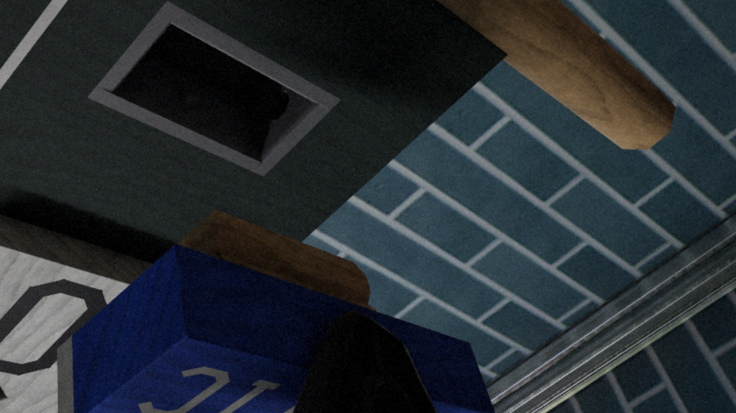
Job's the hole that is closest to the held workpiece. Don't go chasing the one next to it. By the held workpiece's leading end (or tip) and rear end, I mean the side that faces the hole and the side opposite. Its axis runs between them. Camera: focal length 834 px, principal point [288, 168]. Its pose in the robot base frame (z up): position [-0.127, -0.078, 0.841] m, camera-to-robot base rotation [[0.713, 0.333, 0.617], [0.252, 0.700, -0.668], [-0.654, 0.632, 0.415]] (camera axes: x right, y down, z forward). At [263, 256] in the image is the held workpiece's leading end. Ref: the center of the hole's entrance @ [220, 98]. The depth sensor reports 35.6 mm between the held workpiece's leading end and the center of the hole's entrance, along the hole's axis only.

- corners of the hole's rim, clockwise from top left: [171, 23], [317, 104], [261, 160], [113, 92]
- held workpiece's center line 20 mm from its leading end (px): [281, 344]
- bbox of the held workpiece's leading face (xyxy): [162, 206, 356, 298]
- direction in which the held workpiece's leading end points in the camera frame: [-0.19, -0.75, 0.63]
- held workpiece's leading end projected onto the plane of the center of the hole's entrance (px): [227, 138]

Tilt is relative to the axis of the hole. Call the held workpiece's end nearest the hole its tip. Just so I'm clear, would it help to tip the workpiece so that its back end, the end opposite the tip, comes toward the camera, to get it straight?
Yes

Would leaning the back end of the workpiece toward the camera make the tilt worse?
No

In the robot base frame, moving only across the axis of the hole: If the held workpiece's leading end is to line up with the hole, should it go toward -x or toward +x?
-x

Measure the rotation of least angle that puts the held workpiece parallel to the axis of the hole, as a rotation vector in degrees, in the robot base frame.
[-6, 0, 0]

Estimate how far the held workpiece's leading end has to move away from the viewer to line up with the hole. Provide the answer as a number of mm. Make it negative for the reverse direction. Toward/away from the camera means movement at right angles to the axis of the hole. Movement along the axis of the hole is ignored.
-12.3

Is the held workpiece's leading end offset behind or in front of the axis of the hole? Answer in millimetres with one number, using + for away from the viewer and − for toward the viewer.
12.3

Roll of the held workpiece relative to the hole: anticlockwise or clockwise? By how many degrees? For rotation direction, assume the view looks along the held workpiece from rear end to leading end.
anticlockwise, 1°

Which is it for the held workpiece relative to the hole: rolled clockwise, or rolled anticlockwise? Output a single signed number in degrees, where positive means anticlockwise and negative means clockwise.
1

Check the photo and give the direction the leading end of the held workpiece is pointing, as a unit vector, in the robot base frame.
[0.01, -1.00, -0.09]

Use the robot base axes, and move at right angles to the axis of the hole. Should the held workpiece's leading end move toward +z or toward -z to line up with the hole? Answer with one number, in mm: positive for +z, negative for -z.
-8.6

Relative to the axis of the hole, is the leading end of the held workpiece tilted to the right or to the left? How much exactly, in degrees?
right, 5°

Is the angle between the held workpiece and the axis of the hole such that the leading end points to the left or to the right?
right
